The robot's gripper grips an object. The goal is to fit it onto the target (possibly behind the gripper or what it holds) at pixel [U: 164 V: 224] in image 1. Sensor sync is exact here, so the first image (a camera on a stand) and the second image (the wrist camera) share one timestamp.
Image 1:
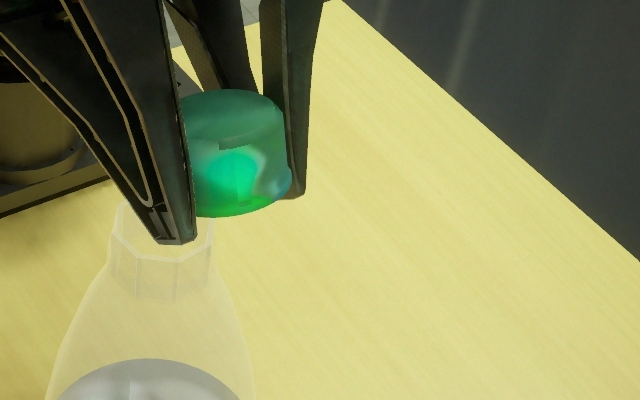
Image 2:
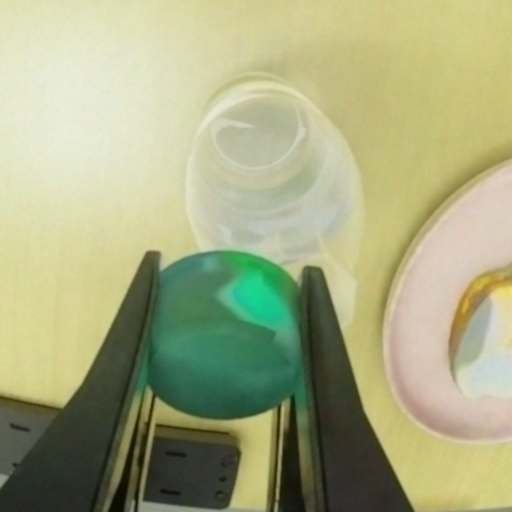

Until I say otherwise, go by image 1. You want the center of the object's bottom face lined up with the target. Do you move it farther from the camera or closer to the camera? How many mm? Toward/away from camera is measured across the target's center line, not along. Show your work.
Image 1: leading end at (225, 183), target at (164, 224)
Image 2: leading end at (224, 308), target at (301, 303)
Let g be the gap along the axis, d the offset away from image 1's camera, and s the offset to the right in image 1
s ≈ 13.3 mm
In image 1 it looks 10.6 mm out along the axis: 0.7 g + 0.71 d - 0.02 s = 10.6
In image 2 it looks -15.3 mm across the axis (right is positive): -0.85 d - 0.53 s = -15.3
Solving: g = 5.7 mm, d = 9.7 mm
Final answer: 9.7 mm closer
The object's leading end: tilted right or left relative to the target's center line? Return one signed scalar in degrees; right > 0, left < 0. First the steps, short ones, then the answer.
Leading end at (225, 183)
10 mm back along its center line: (220, 146)
If it were straight, that would be at (228, 152)
The difference has a component of 8.4 px left
At about 4.29 px/mm, that's 8.4 / 4.29 = 2.0 mm
Its rear end leans asin(2.0 / 10) = 12° that way, so its leading end points right
Final answer: 12
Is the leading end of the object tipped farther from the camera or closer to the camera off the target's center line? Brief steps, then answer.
If it were straight, the object would be seen about 47° from end-on
It's seen about 62° from end-on
Its rear end leans 62 - 47 = 15° farther from the camera, so its leading end points closer to the camera
Final answer: Closer
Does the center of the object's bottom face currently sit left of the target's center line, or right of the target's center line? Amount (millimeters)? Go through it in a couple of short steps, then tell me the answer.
Leading end at (225, 183), target at (164, 224)
Gap along the axis ≈ 5.8 mm
Pushed straight on, it lands at (223, 201)
Its miss has a component of 56.1 px right
Scale that way ≈ 4.21 px/mm
Offset = 56.1 / 4.21 = 13.3 mm
Final answer: 13.3 mm right
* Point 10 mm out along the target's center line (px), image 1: (166, 194)
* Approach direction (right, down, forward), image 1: [-0.14, 0.71, 0.69]
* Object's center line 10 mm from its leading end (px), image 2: (222, 345)
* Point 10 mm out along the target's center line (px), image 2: (306, 325)
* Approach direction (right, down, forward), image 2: [0.07, -0.19, 0.98]
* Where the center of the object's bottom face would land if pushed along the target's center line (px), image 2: (224, 295)
